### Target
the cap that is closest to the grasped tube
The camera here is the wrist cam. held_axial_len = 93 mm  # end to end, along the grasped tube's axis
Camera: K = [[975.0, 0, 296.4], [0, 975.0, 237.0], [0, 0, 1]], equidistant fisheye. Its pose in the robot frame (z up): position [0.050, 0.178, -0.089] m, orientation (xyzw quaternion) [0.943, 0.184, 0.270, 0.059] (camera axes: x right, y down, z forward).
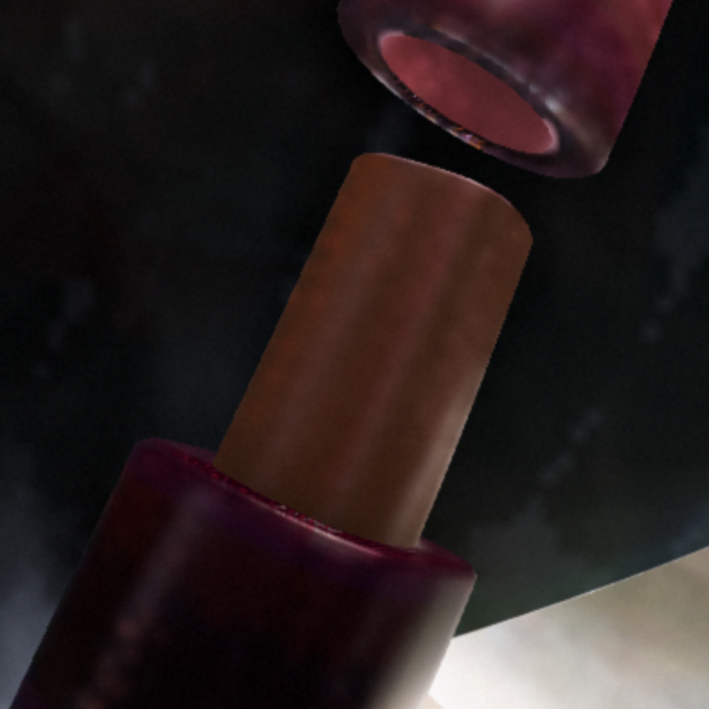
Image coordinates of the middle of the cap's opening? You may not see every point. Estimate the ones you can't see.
x=466, y=96

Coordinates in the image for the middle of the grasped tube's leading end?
x=447, y=194

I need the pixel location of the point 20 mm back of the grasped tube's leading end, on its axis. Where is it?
x=310, y=519

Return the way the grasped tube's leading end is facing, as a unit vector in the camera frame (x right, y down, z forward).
[0.39, -0.91, 0.13]

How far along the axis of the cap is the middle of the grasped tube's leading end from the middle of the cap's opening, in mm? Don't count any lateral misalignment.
6 mm

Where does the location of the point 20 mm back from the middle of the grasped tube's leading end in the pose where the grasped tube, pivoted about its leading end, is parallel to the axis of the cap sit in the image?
x=263, y=493

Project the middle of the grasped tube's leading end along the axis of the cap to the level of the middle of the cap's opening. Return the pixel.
x=500, y=106

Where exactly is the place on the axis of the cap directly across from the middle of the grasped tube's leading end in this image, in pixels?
x=414, y=181

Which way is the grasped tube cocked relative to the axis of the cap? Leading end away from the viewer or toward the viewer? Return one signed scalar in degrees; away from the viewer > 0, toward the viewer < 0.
1

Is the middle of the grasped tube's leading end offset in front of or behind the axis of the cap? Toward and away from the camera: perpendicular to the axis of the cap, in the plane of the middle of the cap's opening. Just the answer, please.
in front

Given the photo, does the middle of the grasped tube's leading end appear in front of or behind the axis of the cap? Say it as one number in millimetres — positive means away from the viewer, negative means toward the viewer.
-2

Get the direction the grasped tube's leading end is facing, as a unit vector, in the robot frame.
[0.09, 0.99, -0.11]

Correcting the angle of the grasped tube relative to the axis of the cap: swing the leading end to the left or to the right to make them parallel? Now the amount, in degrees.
right, 9 degrees

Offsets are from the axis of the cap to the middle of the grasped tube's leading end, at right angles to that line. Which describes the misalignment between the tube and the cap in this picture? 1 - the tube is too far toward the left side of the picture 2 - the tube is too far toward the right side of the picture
2

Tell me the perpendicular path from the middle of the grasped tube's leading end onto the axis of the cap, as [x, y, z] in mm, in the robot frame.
[-0.6, 0.1, -2.6]

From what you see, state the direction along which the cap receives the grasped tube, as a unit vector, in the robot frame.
[0.20, 0.98, 0.00]

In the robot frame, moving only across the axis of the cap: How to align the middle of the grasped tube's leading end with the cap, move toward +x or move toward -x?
-x
